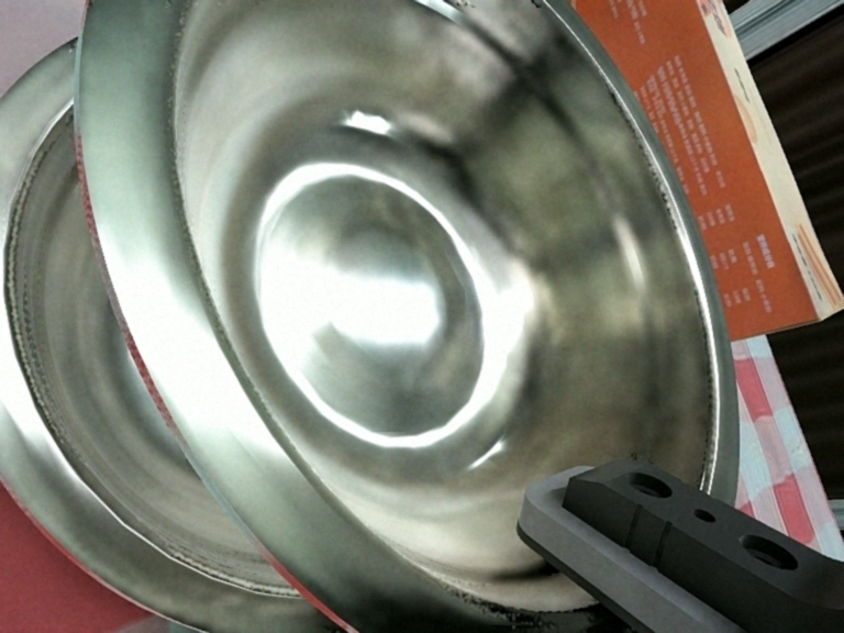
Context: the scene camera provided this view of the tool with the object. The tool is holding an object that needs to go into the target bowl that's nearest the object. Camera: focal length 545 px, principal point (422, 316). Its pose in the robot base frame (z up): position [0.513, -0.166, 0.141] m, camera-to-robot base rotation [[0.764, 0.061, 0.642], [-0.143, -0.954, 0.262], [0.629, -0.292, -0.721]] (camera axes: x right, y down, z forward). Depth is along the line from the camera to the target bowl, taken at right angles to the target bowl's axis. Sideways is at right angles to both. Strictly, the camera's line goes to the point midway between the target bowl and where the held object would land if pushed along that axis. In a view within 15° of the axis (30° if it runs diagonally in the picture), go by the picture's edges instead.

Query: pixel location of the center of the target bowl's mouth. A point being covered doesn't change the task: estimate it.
(352, 293)
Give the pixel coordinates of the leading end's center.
(390, 300)
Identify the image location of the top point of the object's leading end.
(309, 157)
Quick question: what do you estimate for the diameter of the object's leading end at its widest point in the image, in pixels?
326
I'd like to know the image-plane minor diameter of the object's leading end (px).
247
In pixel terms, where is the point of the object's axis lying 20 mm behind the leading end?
(450, 268)
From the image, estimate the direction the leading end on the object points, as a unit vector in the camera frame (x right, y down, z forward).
[-0.63, 0.29, 0.72]
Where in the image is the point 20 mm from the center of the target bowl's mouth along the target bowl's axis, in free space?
(408, 259)
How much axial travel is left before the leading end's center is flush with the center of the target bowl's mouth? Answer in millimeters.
2.2 mm
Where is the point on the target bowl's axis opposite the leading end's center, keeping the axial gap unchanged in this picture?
(358, 289)
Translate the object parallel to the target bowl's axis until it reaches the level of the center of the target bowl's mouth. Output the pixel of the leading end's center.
(384, 303)
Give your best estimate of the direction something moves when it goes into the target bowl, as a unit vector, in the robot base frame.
[0.00, 0.00, -1.00]
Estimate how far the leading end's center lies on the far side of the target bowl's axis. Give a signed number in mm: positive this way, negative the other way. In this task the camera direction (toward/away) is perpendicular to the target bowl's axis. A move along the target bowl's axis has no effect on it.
+6.6
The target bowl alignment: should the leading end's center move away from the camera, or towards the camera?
towards
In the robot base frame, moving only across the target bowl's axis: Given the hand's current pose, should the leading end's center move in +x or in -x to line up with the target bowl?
-x
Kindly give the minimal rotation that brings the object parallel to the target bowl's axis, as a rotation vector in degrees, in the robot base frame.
[0, 0, 0]
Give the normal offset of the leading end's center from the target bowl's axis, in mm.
8.6
